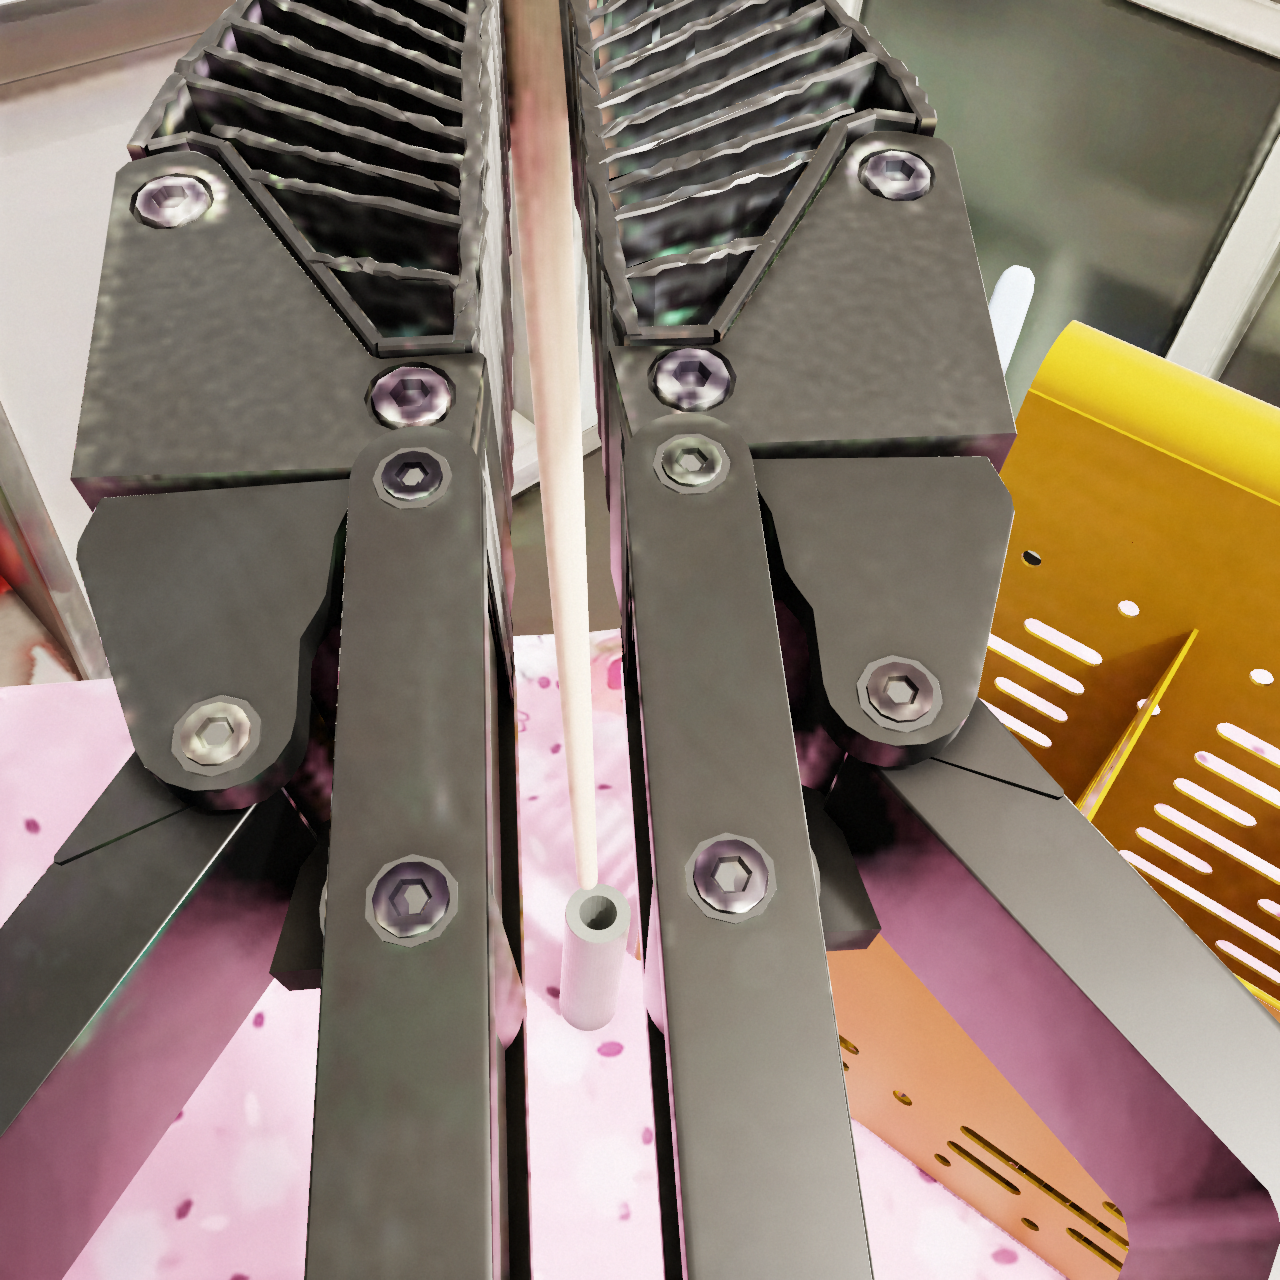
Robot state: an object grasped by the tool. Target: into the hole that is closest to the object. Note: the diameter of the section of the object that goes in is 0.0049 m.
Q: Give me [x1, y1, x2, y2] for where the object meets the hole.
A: [520, 820, 660, 960]
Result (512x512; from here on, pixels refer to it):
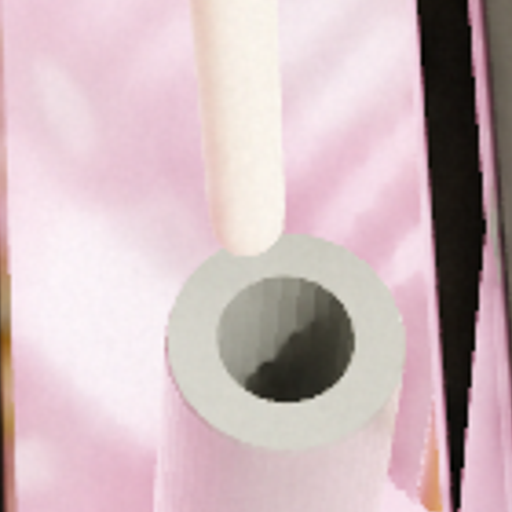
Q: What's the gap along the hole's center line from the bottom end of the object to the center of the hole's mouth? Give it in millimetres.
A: 9.8 mm
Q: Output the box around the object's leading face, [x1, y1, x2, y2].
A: [211, 198, 284, 263]
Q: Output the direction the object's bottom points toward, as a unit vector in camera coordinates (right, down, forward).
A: [0.00, 0.65, 0.76]
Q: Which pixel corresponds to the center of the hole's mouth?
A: (285, 338)
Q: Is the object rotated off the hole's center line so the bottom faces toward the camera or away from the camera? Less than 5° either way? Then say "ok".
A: ok
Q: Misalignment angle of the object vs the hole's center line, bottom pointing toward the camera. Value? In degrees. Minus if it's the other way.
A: 0
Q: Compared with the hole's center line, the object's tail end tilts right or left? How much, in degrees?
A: left, 4°
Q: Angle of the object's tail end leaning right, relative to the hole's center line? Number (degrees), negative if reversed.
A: -4
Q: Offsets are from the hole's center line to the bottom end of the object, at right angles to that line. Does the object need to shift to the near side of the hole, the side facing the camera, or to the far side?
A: near
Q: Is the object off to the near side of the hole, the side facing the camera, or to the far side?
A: far
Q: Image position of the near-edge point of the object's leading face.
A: (244, 263)
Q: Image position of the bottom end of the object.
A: (247, 230)
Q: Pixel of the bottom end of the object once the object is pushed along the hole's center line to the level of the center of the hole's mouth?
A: (240, 307)
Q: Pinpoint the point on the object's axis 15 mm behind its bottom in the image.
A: (239, 103)
